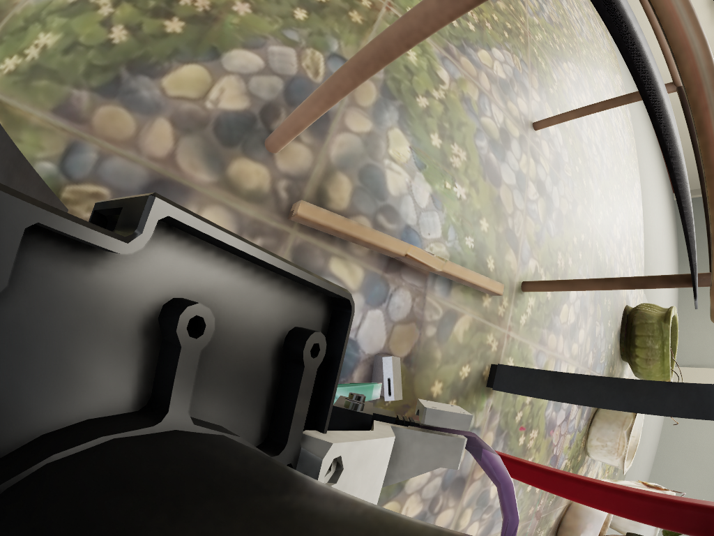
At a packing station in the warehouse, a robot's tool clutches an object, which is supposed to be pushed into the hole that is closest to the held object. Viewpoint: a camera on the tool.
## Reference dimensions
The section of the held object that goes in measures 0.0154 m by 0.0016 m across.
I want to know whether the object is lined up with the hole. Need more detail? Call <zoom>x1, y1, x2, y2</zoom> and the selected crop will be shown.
<zoom>330, 340, 430, 440</zoom>
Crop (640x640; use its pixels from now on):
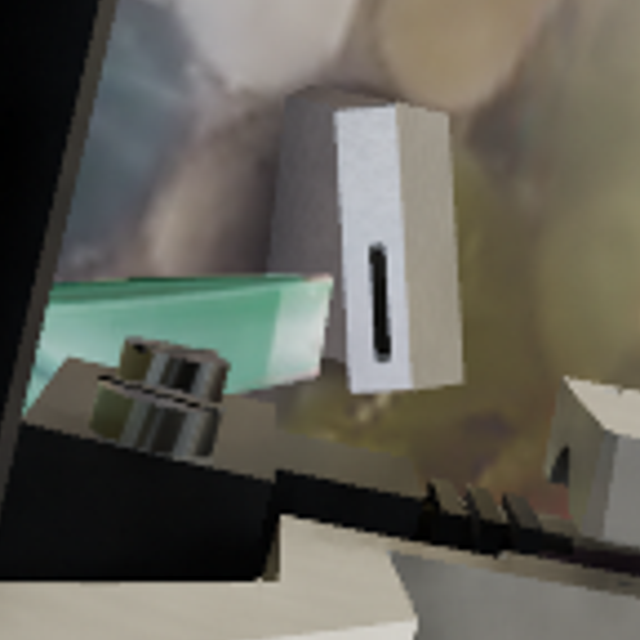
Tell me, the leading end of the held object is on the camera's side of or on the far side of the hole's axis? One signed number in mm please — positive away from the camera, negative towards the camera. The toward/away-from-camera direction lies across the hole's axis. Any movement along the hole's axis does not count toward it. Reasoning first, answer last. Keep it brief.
Leading end at (320, 326), hole at (380, 303)
Gap along the axis ≈ 30.1 mm
Pushed straight in, it lands at (384, 322)
Its miss has a component of 4.1 px towards the camera
Scale that way ≈ 6.16 px/mm
Offset = 4.1 / 6.16 = 0.7 mm
Answer: -0.7
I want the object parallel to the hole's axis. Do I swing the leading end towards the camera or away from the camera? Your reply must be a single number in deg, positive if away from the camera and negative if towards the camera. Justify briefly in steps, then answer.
Leading end at (320, 326)
50 mm back along its center line: (159, 340)
If it were straight, that would be at (186, 332)
The difference has a component of 27.2 px away from the camera
At about 7.53 px/mm, that's 27.2 / 7.53 = 3.6 mm
Its tail end leans asin(3.6 / 50) = 4° that way, so its leading end points towards the camera
Answer: 4
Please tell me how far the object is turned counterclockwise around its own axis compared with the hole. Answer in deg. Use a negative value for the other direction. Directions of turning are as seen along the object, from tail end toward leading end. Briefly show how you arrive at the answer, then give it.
Across its leading end, its midline runs from (312, 377) to (329, 274)
Matched to the hole, that would run from (323, 378) to (317, 274)
So it's rolled about 14° clockwise
Answer: -14
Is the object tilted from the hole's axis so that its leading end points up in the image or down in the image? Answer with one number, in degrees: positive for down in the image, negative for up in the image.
-1
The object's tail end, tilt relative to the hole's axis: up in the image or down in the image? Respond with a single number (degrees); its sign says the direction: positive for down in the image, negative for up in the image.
1
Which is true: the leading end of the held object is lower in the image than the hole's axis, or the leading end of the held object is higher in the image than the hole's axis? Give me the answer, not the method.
Lower
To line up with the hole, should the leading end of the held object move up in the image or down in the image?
Up
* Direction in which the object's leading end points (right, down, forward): [0.45, 0.27, 0.85]
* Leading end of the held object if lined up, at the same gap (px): (315, 305)
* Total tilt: 4°
